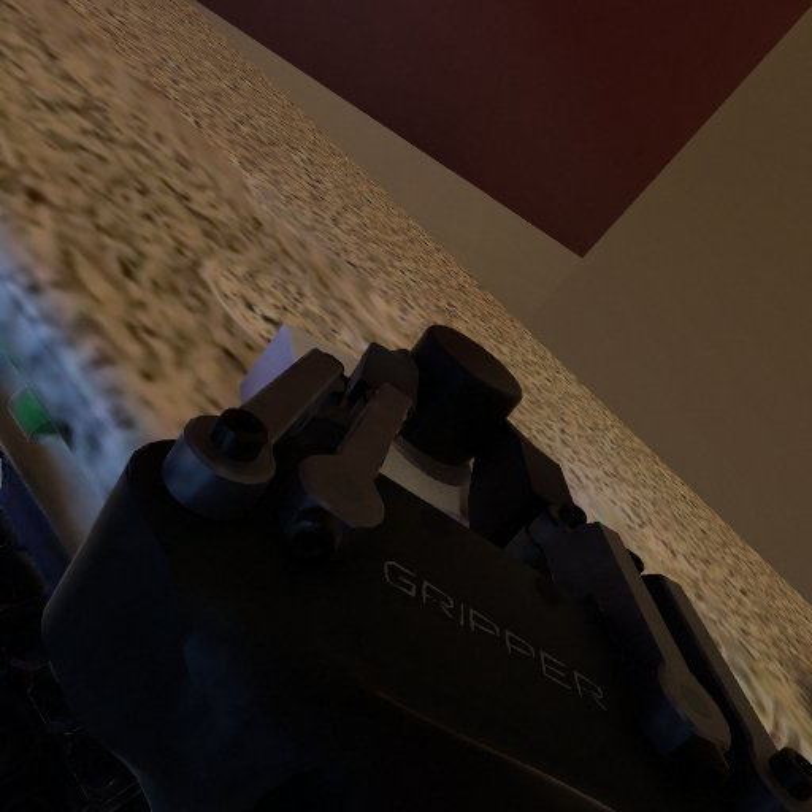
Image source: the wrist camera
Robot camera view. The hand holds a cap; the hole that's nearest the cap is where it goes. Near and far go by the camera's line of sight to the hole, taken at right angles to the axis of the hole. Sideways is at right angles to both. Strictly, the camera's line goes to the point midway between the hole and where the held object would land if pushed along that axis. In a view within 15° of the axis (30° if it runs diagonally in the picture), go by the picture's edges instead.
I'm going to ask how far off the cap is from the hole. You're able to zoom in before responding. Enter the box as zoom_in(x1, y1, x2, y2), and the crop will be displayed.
zoom_in(310, 300, 500, 490)
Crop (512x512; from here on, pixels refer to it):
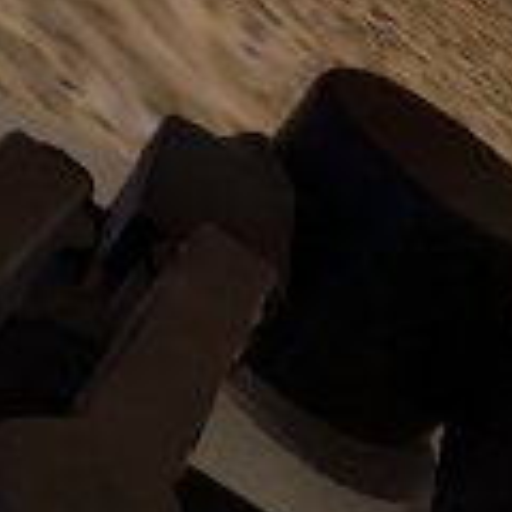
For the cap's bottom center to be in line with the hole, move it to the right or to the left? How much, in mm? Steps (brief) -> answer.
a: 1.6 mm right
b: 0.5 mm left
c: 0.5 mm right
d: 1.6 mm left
Bottom at (311, 340), hole at (304, 372)
Gap along the axis ≈ 3.8 mm
Pushed straight in, it lands at (288, 366)
Its miss has a component of 15.8 px to the left
Scale that way ≈ 9.7 px/mm
Offset = 15.8 / 9.7 = 1.6 mm
Final answer: a
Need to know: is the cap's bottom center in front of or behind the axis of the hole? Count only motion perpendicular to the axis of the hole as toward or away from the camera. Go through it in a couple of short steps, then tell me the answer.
Bottom at (311, 340), hole at (304, 372)
Gap along the axis ≈ 3.8 mm
Pushed straight in, it lands at (288, 366)
Its miss has a component of 7.0 px toward the viewer
Scale that way ≈ 3.71 px/mm
Offset = 7.0 / 3.71 = 1.9 mm
Final answer: In front
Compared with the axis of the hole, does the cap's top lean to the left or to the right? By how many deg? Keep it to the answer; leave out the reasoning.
4 degrees left
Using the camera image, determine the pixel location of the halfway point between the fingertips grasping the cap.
(371, 224)
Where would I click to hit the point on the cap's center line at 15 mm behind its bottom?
(398, 230)
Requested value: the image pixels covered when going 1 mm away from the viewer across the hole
3.7
